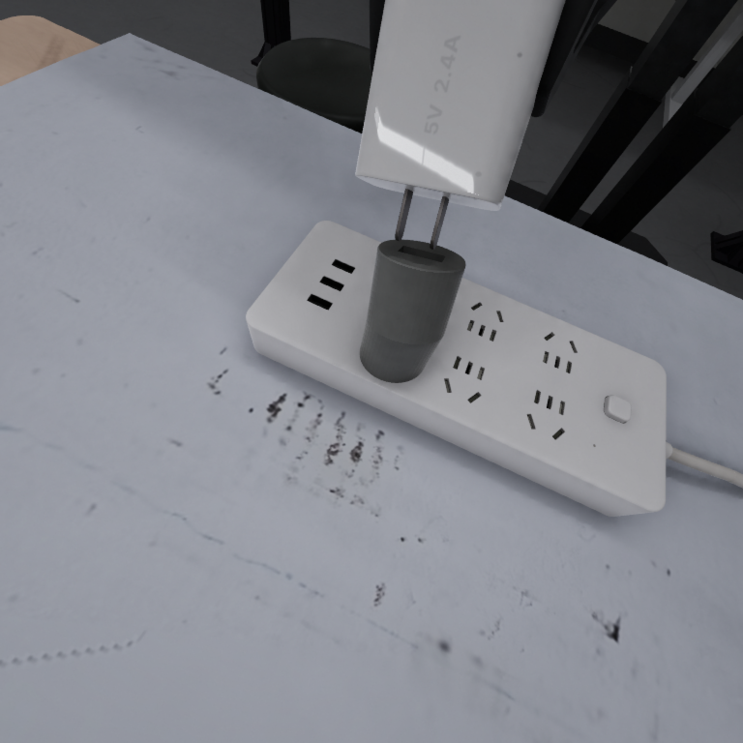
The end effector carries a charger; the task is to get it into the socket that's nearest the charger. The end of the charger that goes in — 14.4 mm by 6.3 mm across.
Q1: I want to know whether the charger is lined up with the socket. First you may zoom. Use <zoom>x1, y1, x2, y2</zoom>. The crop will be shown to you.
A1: <zoom>260, 60, 490, 290</zoom>
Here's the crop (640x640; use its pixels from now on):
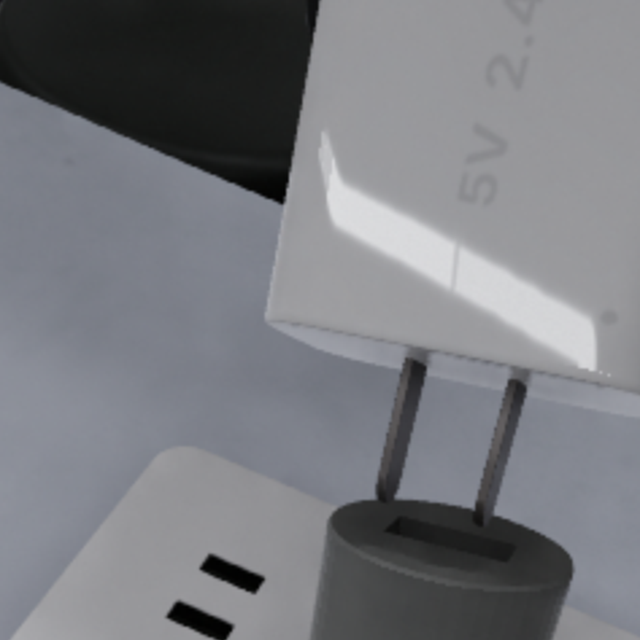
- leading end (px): (431, 514)

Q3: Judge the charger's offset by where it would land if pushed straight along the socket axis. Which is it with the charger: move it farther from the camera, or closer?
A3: Move it farther from the camera, 2.6 mm.
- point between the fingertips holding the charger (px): (543, 98)
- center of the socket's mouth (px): (451, 538)
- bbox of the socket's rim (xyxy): [383, 515, 518, 563]

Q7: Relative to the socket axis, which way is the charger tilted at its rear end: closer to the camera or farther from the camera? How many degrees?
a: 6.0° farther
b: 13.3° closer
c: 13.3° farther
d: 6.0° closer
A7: c
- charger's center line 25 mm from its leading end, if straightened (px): (479, 292)

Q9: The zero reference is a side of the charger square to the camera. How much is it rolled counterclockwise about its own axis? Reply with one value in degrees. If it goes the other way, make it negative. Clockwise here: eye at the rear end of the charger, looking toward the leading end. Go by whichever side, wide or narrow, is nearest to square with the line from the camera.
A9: -14.5

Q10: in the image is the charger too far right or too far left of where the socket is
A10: too far left

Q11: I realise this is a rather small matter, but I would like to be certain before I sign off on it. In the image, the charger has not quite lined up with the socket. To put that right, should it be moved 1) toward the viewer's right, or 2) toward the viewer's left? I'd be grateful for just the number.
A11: 1
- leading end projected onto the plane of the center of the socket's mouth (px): (425, 539)
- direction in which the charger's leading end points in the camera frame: [-0.21, 0.90, 0.39]
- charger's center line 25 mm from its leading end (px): (485, 296)

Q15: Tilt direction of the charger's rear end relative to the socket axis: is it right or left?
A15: right

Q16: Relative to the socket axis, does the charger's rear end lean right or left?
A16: right
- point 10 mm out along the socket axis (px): (469, 460)
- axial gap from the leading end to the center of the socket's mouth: 3.3 mm
